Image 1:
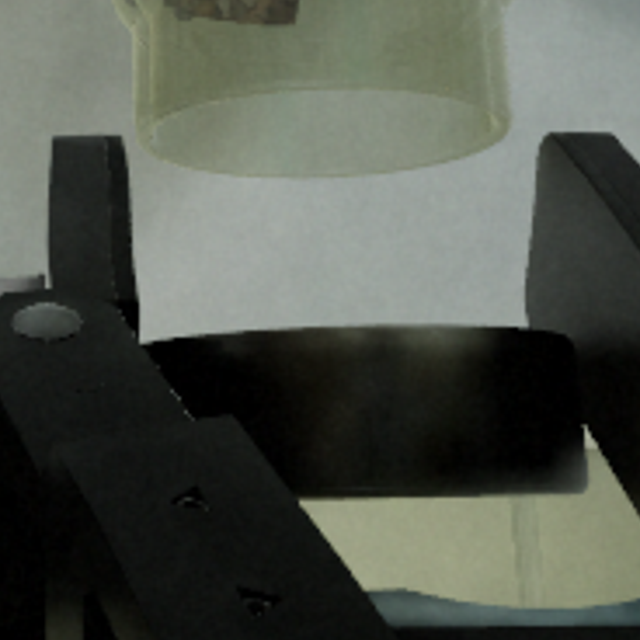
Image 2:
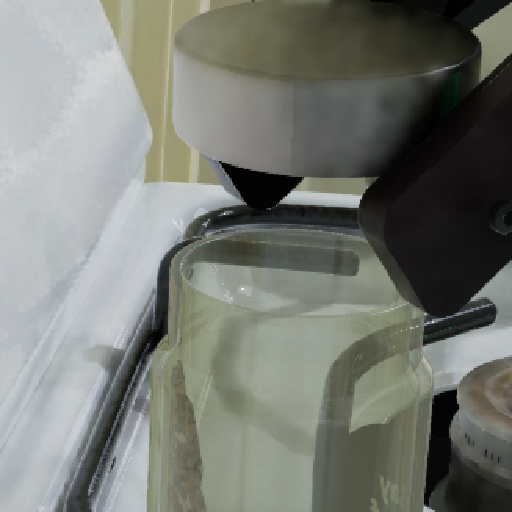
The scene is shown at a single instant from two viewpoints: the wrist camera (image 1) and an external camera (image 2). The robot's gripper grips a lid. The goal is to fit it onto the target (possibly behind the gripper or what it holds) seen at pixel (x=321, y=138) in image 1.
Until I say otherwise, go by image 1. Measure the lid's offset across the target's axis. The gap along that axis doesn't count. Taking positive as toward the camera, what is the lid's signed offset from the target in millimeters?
+3.1 mm

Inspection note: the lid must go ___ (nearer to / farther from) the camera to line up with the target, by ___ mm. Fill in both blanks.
Farther from, 3.1 mm

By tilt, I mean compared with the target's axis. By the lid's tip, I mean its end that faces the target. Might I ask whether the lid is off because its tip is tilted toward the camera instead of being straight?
Yes

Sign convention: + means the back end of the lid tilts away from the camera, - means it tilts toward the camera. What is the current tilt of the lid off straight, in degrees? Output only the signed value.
+2

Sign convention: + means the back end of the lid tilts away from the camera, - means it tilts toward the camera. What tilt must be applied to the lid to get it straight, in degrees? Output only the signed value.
-2
